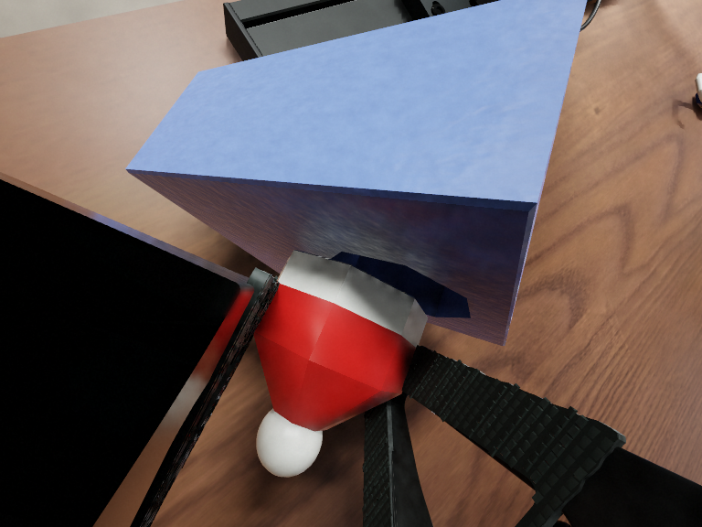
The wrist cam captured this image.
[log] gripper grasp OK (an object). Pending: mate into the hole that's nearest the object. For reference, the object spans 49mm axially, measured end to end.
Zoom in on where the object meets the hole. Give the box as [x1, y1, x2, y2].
[150, 97, 580, 527]
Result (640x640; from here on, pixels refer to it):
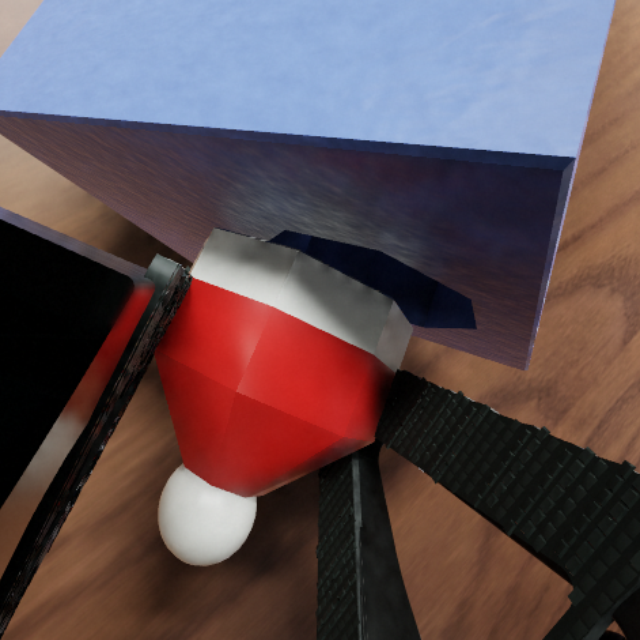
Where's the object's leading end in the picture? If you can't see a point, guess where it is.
[304, 282]
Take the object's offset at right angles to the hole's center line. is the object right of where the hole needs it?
no
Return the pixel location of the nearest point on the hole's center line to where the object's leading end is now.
[356, 306]
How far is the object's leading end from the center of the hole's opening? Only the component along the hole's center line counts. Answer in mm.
4 mm
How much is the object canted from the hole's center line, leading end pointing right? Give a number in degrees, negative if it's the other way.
1
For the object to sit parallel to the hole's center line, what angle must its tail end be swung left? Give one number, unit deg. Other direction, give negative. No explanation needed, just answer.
-1
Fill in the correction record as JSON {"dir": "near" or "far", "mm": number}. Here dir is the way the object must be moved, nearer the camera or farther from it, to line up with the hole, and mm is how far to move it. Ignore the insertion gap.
{"dir": "far", "mm": 3}
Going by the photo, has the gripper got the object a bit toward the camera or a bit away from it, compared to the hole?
A bit toward the camera, 3 mm.
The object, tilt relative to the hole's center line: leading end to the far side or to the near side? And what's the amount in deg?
near side, 1°
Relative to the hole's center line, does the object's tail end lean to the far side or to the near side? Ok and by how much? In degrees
far side, 1°
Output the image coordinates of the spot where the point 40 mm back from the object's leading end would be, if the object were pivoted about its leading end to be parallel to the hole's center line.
[213, 502]
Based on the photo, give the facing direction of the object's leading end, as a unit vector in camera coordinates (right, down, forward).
[0.39, -0.88, 0.26]
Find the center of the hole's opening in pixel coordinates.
[364, 285]
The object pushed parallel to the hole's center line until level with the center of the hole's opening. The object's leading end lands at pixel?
[313, 261]
